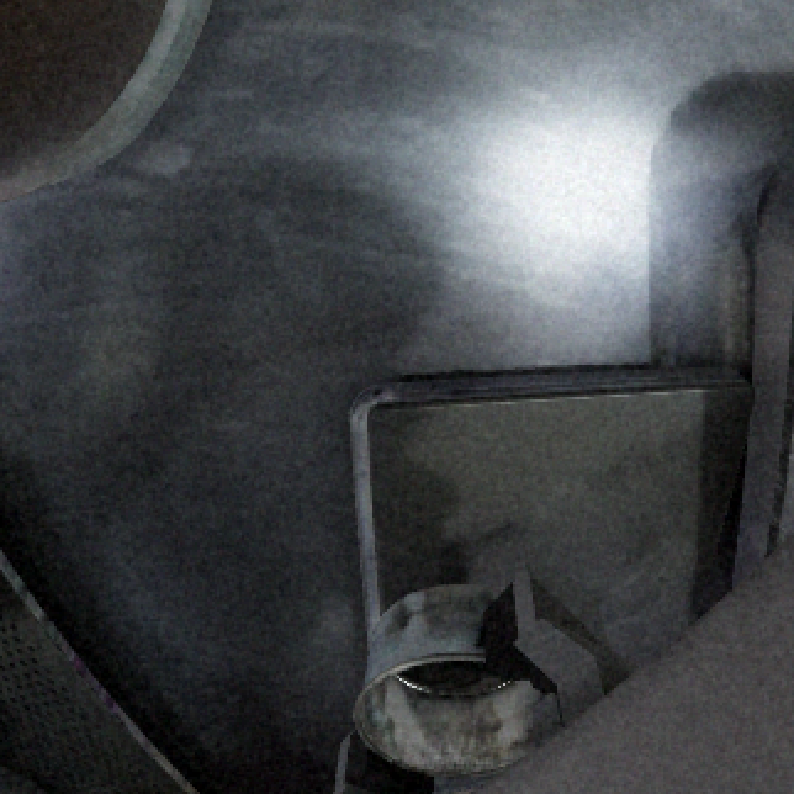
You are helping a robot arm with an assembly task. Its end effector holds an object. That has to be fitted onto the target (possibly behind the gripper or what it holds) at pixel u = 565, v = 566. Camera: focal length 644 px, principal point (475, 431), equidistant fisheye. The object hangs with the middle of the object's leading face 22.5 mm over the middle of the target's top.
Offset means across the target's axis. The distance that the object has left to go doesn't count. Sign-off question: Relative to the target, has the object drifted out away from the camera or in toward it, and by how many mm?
In toward the camera, 12.0 mm
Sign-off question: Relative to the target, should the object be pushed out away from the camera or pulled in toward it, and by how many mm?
Out away from the camera, 12.0 mm
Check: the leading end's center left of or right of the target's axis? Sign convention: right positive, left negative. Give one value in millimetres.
-31.9
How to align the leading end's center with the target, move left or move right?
Right
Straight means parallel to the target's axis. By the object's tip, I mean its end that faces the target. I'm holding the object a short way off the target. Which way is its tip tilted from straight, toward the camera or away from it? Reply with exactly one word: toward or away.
away
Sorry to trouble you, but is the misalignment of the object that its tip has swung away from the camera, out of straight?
Yes
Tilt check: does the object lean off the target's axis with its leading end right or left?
Right
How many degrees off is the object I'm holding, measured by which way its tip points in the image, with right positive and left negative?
10°
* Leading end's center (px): (457, 643)
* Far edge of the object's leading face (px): (482, 692)
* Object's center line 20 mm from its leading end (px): (458, 711)
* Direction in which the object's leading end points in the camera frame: [-0.03, -0.46, 0.89]
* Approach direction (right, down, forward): [-0.22, -0.45, 0.86]
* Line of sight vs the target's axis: 44 deg
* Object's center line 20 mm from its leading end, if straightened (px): (476, 709)
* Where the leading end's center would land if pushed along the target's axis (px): (439, 581)
